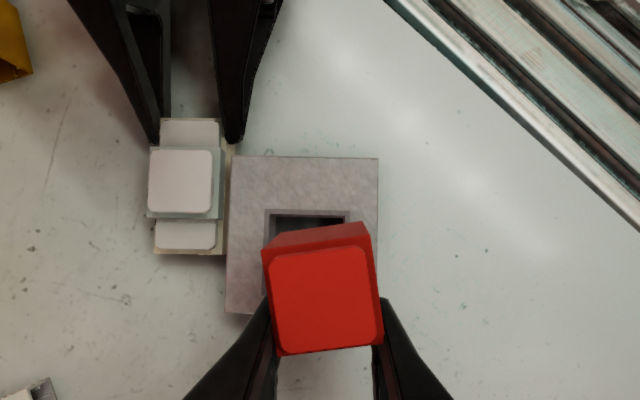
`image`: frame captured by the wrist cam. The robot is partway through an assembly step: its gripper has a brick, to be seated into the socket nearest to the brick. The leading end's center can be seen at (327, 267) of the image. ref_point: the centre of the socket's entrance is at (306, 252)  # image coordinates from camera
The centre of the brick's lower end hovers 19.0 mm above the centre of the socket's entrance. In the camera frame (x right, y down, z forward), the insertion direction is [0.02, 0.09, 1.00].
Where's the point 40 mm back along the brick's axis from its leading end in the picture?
(322, 298)
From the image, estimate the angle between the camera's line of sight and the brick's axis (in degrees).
12.5°
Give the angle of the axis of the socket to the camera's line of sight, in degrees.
3.9°
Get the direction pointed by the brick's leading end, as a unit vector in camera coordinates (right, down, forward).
[0.05, -0.05, 1.00]
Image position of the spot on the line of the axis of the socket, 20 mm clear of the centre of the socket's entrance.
(303, 254)
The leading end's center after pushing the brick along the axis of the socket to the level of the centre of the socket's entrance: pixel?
(327, 264)
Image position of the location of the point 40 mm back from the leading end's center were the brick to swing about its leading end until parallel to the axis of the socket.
(326, 278)
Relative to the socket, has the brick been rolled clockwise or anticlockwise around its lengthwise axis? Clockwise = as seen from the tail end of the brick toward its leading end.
Anticlockwise
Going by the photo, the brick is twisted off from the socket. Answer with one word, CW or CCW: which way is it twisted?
CCW
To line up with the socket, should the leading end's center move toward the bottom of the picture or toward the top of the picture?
Up
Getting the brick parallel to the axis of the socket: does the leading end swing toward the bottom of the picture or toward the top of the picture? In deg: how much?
Down, 8.2°
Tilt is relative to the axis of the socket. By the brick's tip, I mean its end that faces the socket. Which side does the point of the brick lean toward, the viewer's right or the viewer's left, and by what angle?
The viewer's right, 1.6°
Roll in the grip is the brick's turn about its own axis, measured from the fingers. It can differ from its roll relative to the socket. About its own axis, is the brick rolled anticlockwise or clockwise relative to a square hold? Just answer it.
Anticlockwise
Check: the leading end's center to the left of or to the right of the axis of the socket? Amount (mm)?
Right, 9.1 mm
